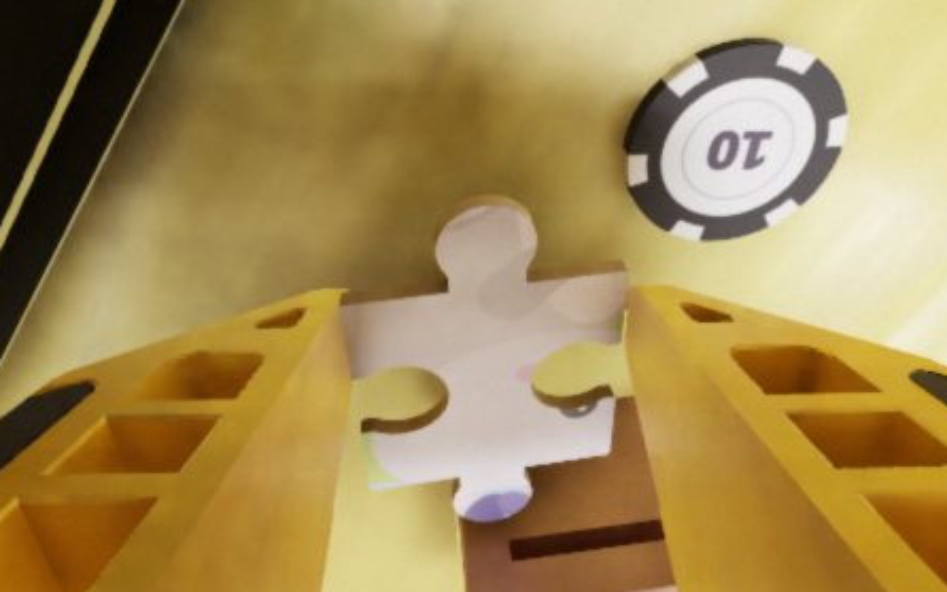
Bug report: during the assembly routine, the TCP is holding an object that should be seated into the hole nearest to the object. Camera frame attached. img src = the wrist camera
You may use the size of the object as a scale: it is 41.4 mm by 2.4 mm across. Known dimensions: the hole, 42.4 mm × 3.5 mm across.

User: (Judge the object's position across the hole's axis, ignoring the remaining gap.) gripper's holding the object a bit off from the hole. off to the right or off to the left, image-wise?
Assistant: to the left
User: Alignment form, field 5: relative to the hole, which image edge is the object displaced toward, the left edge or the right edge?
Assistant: Left edge
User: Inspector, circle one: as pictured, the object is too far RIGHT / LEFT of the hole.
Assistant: Left
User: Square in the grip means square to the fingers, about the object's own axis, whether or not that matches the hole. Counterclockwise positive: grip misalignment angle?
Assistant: +7°
